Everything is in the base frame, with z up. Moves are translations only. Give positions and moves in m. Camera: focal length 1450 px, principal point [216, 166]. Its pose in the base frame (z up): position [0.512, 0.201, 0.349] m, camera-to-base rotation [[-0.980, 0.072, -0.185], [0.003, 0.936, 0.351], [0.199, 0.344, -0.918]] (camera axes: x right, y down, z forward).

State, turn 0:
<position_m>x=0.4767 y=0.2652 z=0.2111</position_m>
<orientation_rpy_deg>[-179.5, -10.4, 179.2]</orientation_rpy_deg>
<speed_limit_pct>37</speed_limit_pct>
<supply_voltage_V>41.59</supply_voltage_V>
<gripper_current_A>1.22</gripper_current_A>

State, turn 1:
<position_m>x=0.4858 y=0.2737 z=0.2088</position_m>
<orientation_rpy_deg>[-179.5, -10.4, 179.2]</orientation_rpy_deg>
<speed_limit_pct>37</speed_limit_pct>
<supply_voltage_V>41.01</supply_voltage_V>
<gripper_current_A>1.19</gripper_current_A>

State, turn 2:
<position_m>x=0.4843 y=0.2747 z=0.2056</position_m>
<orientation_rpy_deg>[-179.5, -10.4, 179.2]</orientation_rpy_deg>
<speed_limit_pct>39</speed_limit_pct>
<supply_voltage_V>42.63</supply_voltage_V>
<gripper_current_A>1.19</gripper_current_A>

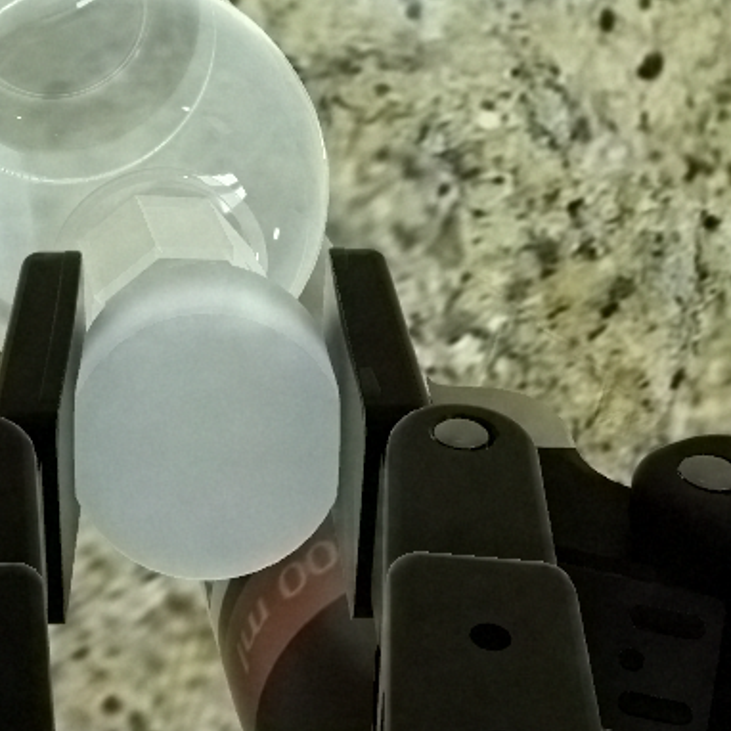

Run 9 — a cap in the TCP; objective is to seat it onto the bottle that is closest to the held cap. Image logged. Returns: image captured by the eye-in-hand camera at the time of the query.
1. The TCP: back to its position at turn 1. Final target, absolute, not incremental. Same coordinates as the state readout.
x=0.4858 y=0.2737 z=0.2088

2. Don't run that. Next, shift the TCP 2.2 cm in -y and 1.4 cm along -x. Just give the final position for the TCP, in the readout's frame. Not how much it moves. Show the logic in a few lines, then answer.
Now at x=0.4843 y=0.2747 z=0.2056
Move by x=-0.0140 y=-0.0220 z=0.0000
x: 0.4843 - 0.0140 = 0.4703
y: 0.2747 - 0.0220 = 0.2527
z: 0.2056 + 0.0000 = 0.2056
So: x=0.4703 y=0.2527 z=0.2056

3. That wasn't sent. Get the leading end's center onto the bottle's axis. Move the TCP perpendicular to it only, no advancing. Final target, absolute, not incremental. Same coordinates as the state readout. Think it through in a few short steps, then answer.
Now at x=0.4843 y=0.2747 z=0.2056
Move by x=0.0004 y=-0.0019 z=0.0000
x: 0.4843 + 0.0004 = 0.4847
y: 0.2747 - 0.0019 = 0.2728
z: 0.2056 + 0.0000 = 0.2056
So: x=0.4847 y=0.2728 z=0.2056
